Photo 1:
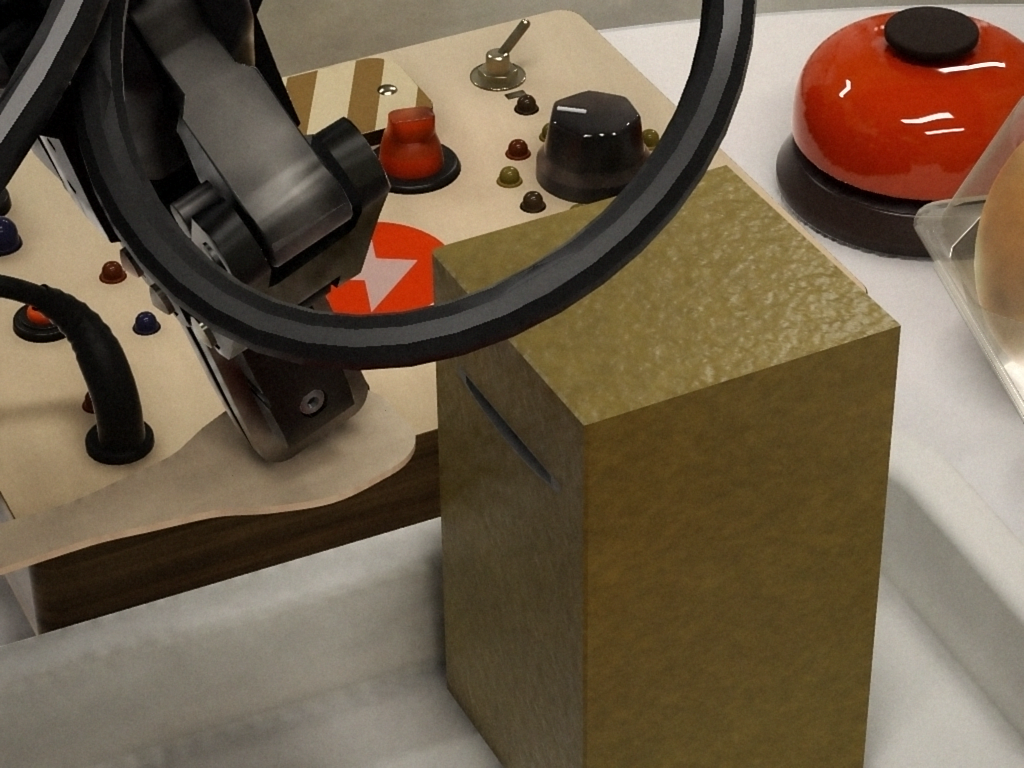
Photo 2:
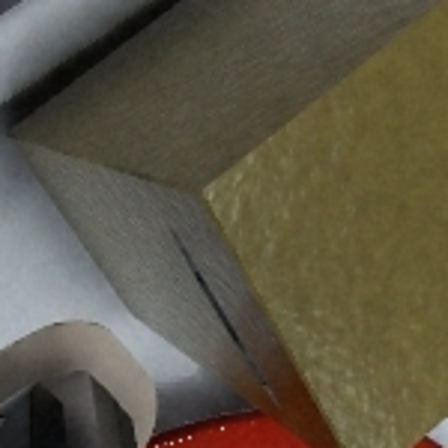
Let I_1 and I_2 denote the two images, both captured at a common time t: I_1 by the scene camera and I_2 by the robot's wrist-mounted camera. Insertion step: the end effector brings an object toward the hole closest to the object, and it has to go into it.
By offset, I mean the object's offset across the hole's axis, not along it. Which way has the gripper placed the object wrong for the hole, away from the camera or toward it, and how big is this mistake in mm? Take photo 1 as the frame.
Away from the camera, 4.6 mm.
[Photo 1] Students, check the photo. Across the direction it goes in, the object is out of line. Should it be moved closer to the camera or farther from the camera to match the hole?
Closer
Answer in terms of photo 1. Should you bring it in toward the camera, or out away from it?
In toward the camera
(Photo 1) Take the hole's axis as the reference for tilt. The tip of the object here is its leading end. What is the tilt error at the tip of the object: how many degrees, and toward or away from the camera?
4° away from the camera
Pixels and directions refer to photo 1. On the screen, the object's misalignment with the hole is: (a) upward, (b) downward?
(a) upward
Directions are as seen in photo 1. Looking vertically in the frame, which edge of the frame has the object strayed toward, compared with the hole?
The top edge
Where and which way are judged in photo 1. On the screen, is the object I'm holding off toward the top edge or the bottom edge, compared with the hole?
top
